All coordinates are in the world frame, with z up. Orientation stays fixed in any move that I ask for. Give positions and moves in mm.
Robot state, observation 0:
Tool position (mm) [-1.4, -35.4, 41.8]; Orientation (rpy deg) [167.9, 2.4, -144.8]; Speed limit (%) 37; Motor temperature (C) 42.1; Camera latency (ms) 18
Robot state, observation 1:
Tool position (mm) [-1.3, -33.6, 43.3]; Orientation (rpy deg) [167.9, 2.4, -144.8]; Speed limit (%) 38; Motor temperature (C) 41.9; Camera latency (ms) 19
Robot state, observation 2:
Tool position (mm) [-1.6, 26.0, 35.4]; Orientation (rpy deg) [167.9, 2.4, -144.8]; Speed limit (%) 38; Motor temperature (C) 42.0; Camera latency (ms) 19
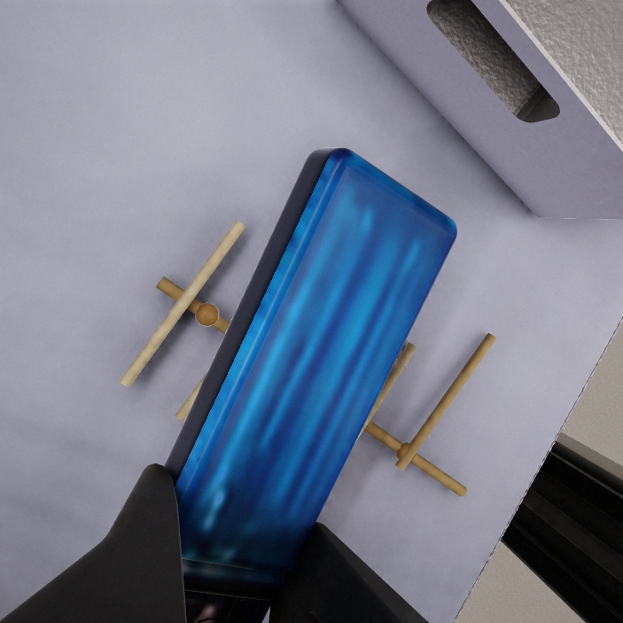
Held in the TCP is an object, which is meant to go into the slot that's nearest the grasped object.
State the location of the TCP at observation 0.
[-1.4, -35.4, 41.8]
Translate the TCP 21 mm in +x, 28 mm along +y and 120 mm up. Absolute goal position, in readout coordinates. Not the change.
[19.4, 54.0, 155.4]
